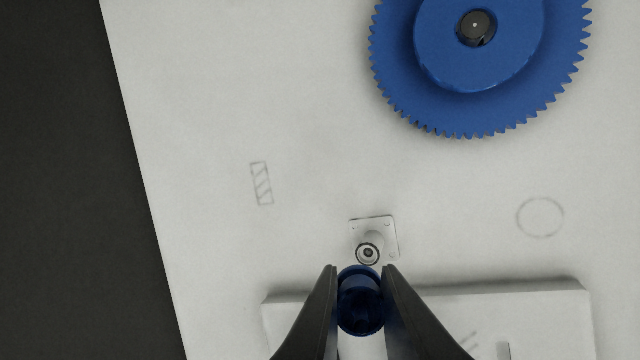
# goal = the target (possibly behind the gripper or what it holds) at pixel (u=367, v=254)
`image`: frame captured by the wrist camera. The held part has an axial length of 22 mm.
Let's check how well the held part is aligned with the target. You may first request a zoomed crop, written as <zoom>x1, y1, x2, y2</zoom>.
<zoom>290, 200, 430, 340</zoom>
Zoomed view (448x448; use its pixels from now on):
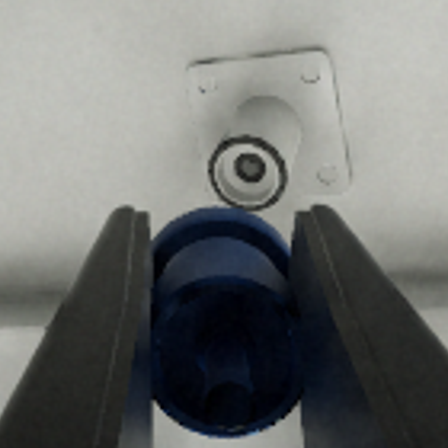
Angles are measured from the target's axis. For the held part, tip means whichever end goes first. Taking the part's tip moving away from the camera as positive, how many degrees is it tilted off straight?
7.1°
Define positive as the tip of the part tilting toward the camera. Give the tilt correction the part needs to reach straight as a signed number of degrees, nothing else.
7.1
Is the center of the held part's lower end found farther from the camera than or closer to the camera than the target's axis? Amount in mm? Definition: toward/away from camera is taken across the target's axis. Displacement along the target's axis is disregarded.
2.5 mm farther
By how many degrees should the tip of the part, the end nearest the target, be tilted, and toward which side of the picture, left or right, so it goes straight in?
10.5° to the right
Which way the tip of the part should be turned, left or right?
It should be turned to the right.
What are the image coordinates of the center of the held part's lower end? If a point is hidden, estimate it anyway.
(218, 280)
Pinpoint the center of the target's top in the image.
(246, 175)
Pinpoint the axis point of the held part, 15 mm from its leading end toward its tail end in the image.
(226, 360)
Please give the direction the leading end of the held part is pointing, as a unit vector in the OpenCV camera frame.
[0.07, -0.11, 0.99]
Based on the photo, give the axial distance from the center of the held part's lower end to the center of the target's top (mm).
19.0
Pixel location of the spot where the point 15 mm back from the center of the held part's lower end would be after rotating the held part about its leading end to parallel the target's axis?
(184, 366)
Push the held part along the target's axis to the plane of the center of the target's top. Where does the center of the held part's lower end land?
(250, 200)
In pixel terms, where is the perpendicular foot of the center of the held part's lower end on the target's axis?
(214, 250)
